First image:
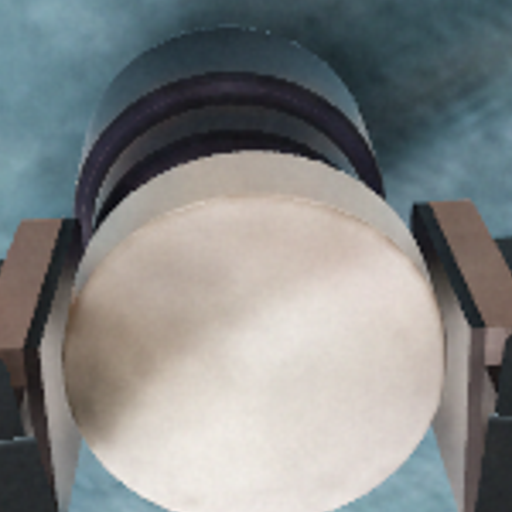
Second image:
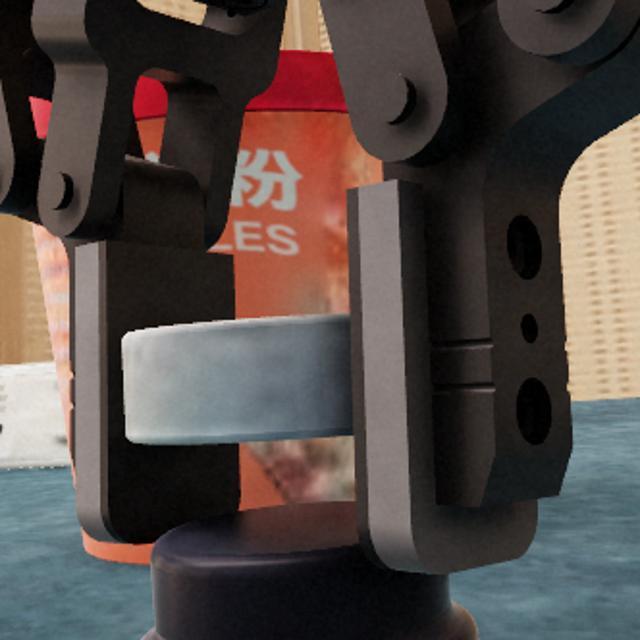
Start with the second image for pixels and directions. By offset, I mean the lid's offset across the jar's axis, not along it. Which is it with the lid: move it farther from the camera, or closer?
Move it farther from the camera, 1.0 mm.

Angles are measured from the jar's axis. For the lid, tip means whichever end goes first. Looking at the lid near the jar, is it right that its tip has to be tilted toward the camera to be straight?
No

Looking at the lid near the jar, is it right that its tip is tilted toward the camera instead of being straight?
Yes

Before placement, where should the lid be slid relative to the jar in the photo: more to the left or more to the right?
It should be slid more to the left.

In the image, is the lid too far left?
No

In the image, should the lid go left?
Yes
